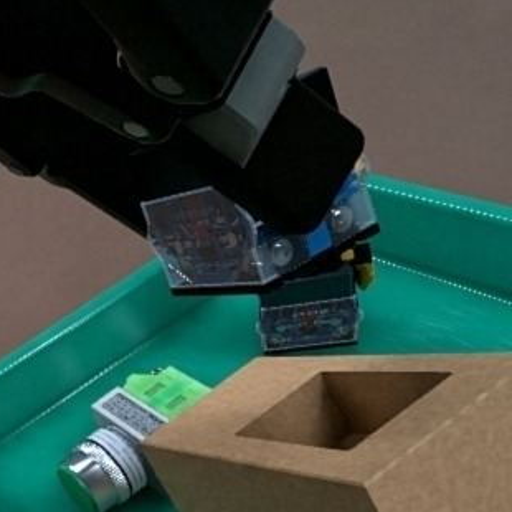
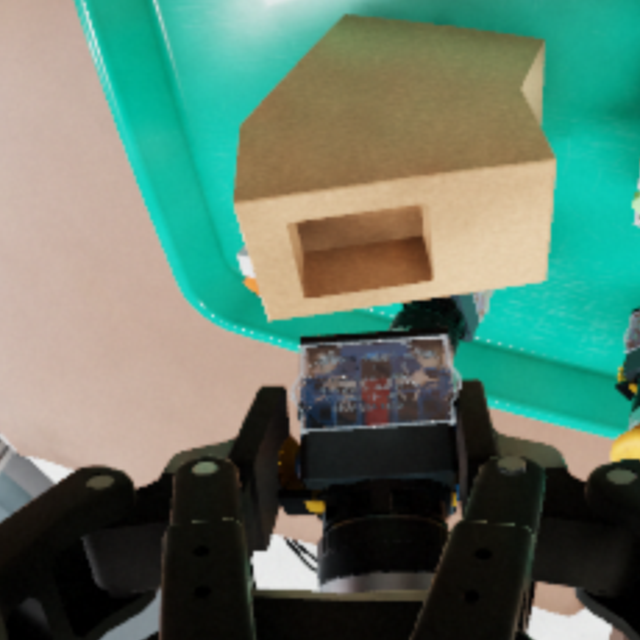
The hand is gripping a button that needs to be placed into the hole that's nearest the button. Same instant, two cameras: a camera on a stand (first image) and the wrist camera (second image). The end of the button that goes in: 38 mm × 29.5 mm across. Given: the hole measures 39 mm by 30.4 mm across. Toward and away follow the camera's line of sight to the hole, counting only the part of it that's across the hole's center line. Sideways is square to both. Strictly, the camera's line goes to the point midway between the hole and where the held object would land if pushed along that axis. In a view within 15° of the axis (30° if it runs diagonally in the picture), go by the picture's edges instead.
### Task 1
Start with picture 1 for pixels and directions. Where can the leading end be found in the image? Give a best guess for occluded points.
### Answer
(267, 267)
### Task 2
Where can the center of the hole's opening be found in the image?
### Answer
(333, 406)
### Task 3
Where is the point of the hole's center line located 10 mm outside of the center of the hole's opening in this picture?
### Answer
(315, 372)
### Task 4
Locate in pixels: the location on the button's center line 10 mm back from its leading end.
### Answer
(254, 227)
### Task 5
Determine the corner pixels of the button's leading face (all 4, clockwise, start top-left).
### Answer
(173, 297), (266, 245), (380, 232), (269, 294)
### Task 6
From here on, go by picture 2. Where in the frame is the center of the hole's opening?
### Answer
(363, 253)
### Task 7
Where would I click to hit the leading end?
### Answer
(377, 363)
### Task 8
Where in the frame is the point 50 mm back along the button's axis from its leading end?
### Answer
(387, 558)
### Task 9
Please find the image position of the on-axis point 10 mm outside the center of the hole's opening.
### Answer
(366, 278)
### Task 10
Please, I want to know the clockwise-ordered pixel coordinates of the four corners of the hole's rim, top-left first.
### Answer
(285, 223), (429, 203), (433, 281), (304, 299)
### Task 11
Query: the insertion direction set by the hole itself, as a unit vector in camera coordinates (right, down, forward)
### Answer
[-0.13, -0.69, 0.72]
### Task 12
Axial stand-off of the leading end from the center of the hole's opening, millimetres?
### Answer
38 mm
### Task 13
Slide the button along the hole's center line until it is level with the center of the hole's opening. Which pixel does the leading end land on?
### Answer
(364, 257)
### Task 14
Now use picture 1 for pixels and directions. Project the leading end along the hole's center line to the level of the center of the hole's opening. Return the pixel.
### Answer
(338, 403)
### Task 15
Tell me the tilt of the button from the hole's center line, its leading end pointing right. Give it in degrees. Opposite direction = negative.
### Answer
-8
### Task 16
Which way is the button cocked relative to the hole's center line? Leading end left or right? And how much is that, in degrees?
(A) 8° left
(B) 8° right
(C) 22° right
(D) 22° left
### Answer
A
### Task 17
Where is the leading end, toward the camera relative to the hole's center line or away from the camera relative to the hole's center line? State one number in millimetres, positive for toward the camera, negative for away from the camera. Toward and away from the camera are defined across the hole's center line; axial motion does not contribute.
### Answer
-1
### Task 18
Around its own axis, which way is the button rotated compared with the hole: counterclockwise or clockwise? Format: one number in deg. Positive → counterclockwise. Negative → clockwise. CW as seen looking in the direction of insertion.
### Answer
-1
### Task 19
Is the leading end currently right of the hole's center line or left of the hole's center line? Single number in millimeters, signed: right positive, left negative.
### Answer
1
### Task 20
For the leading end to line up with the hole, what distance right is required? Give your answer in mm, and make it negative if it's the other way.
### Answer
-1
